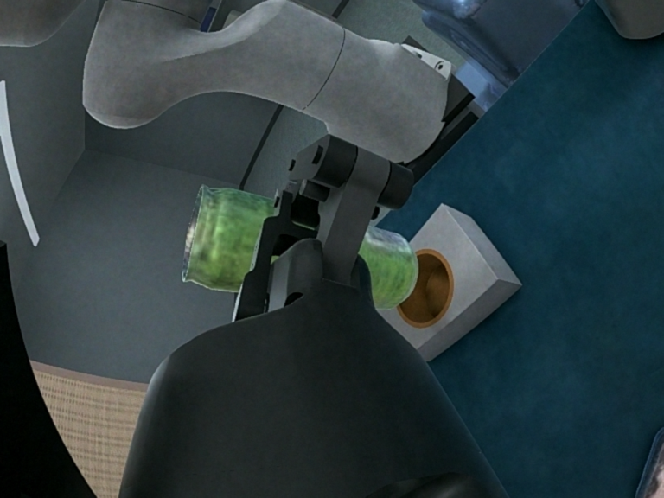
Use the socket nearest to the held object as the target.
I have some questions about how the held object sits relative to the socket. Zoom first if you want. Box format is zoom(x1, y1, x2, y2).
zoom(140, 110, 500, 470)
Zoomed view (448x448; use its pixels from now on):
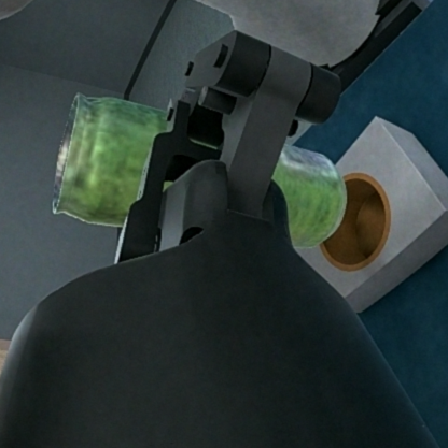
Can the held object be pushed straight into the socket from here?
No. Shift the held object 8.6 mm toward the bottom of the picture. Then push it straight in.
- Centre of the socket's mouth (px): [350, 221]
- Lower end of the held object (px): [317, 202]
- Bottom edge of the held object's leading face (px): [310, 241]
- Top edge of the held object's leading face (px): [324, 163]
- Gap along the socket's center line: 33.7 mm
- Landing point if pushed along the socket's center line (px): [353, 209]
